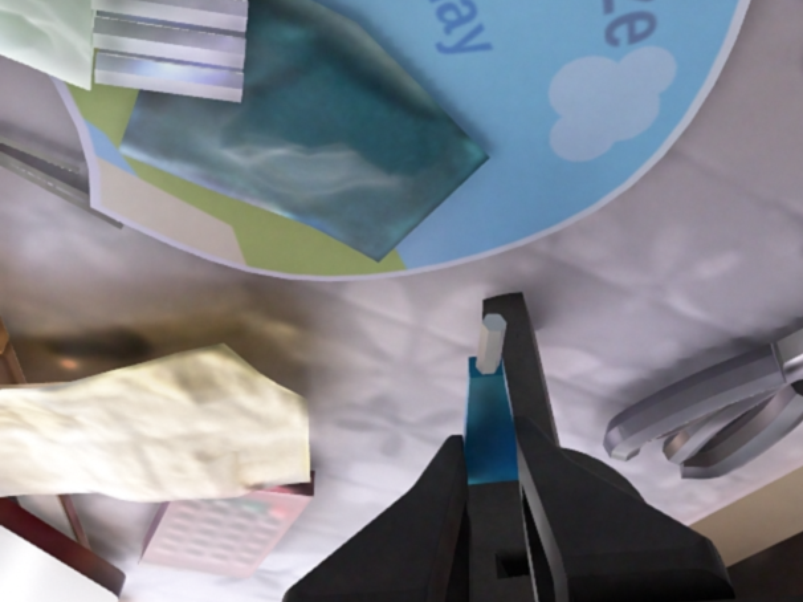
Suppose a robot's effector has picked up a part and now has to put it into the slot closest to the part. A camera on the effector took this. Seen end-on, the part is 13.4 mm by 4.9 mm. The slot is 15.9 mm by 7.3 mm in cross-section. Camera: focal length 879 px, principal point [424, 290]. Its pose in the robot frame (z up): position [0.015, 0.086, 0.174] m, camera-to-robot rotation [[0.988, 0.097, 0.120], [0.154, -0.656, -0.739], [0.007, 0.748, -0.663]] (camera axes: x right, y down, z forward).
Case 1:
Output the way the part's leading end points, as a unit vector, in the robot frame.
[0.23, -0.97, 0.00]
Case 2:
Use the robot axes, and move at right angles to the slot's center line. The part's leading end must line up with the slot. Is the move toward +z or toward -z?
+z
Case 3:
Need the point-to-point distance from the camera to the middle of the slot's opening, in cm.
21.8 cm
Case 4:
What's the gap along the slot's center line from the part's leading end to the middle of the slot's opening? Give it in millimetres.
27.1 mm
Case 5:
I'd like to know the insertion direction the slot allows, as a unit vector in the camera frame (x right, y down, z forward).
[0.28, 0.64, 0.72]
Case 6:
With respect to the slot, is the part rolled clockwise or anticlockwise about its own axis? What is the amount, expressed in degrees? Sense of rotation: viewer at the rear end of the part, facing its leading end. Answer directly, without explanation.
1° clockwise
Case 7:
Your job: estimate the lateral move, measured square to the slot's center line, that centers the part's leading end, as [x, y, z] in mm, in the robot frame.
[2.1, 1.0, 8.4]
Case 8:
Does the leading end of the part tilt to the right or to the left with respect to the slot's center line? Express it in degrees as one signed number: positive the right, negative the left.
-11
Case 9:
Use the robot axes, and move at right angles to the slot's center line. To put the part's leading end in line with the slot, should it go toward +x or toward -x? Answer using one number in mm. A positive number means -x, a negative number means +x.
-2.1
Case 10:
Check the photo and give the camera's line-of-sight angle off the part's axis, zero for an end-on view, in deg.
30
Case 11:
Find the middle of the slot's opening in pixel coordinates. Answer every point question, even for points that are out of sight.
[528, 559]
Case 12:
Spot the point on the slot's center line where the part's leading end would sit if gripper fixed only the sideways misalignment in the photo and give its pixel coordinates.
[504, 507]
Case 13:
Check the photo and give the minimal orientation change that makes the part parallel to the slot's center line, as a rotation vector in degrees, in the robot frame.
[0, 0, 12]
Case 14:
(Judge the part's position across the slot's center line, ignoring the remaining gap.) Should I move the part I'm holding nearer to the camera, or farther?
I should move it nearer.
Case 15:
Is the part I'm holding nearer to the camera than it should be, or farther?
It's farther than it should be.
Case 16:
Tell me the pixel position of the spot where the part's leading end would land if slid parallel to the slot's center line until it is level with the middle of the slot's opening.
[516, 528]
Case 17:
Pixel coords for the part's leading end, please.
[492, 474]
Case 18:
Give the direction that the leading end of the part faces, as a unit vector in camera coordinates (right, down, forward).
[0.08, 0.66, 0.74]
